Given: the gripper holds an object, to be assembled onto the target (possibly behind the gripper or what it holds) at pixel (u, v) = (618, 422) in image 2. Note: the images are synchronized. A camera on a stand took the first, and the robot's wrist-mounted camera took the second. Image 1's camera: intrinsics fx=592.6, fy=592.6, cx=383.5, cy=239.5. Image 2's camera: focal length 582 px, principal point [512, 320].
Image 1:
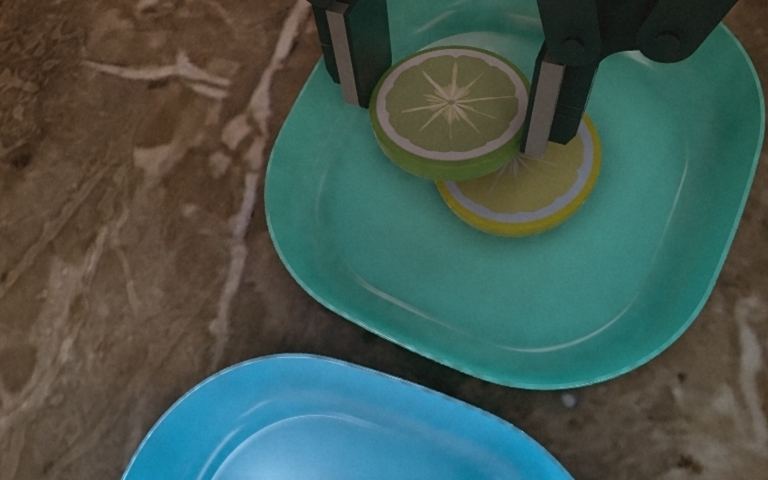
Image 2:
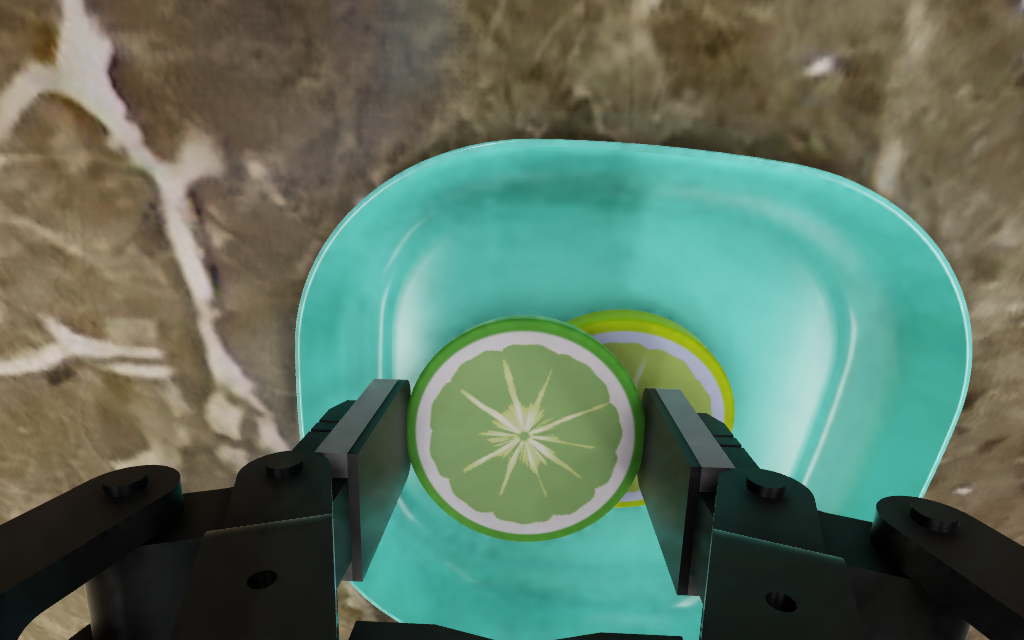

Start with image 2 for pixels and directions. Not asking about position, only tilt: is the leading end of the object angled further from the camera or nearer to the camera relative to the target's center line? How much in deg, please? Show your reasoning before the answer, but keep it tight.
Leading end at [525, 420]
10 mm back along its center line: [523, 440]
If it were straight, that would be at [522, 448]
The difference has a component of 8.1 px nearer to the camera
At about 3.97 px/mm, that's 8.1 / 3.97 = 2.0 mm
Its rear end leans asin(2.0 / 10) = 12° that way, so its leading end points further from the camera
So: 12° further
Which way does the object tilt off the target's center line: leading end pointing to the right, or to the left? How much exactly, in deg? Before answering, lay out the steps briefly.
Leading end at [525, 420]
10 mm back along its center line: [523, 440]
If it were straight, that would be at [522, 448]
The difference has a component of 1.9 px to the right
At about 4.84 px/mm, that's 1.9 / 4.84 = 0.4 mm
Its rear end leans asin(0.4 / 10) = 2° that way, so its leading end points to the left
So: 2° left
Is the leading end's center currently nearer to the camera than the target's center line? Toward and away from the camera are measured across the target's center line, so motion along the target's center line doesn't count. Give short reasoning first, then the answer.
Image 2: leading end at [525, 420], target at [618, 422]
Image 1: leading end at [451, 120], target at [513, 152]
Let g be the gap along the axis, d the offset away from image 2's camera, and s the offset to the right in image 2
s ≈ -21.0 mm
In image 2 it looks -2.9 mm out along the axis: 0.58 g + 0.81 d + 0.11 s = -2.9
In image 1 it looks 10.4 mm out along the axis: 0.48 g - 0.86 d - 0.2 s = 10.4
Solving: g = 5.1 mm, d = -4.4 mm
So: Yes
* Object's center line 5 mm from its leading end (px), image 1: [451, 109]
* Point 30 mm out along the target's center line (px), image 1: [514, 97]
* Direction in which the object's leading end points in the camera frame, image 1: [0.10, 0.52, 0.85]
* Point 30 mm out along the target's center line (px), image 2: [633, 518]
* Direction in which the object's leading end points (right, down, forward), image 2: [0.05, -0.23, 0.97]
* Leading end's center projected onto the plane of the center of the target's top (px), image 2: [526, 407]
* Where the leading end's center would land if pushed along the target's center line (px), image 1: [452, 128]
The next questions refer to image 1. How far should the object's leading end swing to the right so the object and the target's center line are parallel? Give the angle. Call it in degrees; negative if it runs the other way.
6
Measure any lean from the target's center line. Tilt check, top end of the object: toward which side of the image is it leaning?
Right
